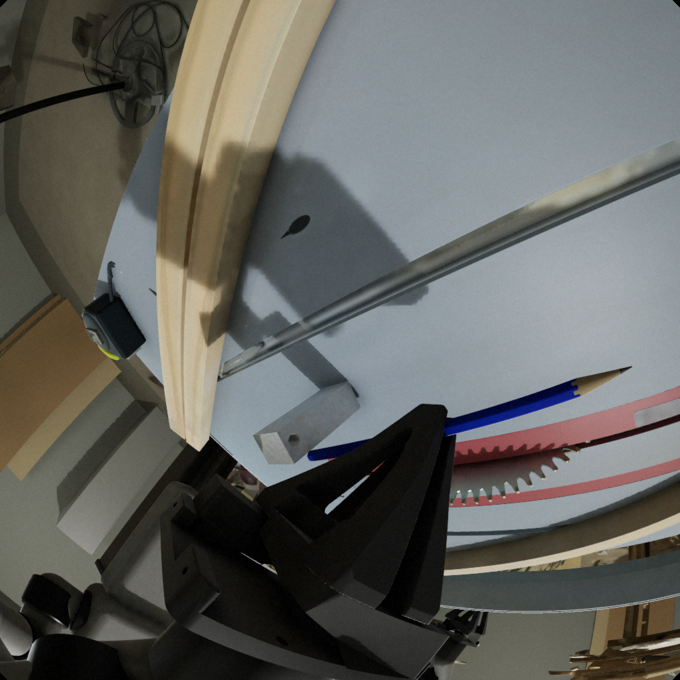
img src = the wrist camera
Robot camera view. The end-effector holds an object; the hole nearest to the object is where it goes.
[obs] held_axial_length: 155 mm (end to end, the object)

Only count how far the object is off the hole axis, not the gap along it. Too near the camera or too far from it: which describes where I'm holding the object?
Too far from it.
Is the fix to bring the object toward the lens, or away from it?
Toward the lens, 4.3 mm.
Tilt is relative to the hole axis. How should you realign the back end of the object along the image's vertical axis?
Tilt it down
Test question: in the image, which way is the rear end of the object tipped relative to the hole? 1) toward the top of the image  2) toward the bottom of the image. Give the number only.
1
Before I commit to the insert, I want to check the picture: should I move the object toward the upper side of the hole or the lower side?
Move it toward the upper side in the picture.
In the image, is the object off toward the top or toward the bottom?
Bottom
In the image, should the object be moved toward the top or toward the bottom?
Top
